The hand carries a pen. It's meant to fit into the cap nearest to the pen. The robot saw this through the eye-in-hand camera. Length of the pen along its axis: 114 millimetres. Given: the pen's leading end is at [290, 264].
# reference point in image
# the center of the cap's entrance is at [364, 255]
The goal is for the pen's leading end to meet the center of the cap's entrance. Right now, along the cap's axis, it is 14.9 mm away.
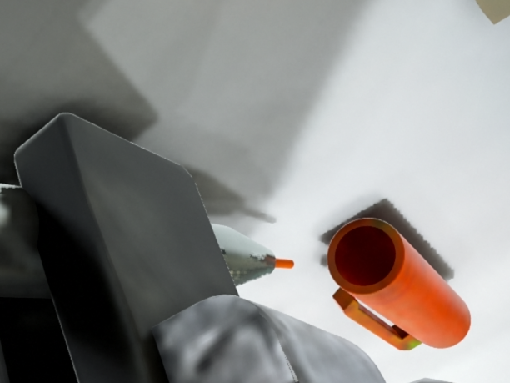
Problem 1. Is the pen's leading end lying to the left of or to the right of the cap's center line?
left

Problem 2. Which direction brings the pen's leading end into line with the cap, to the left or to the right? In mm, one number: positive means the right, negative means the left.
7.2

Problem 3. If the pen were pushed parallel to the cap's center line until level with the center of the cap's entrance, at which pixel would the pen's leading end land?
[321, 284]

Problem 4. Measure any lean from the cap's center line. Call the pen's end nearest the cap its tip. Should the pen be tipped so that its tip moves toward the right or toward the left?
Its tip should move toward the left.

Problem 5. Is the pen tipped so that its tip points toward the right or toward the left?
Its tip points toward the right.

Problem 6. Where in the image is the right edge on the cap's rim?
[395, 252]

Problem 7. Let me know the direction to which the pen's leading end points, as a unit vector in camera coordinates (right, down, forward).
[0.59, 0.06, 0.80]

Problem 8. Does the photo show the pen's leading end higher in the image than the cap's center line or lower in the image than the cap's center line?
lower

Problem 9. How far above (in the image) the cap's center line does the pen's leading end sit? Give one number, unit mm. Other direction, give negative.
-3.8

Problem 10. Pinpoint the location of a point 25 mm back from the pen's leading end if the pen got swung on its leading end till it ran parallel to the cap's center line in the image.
[223, 220]

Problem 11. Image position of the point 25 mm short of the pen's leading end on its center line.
[197, 256]

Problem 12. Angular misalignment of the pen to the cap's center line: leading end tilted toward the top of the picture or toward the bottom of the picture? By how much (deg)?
9.3° up

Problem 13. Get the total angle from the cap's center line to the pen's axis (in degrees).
13.0
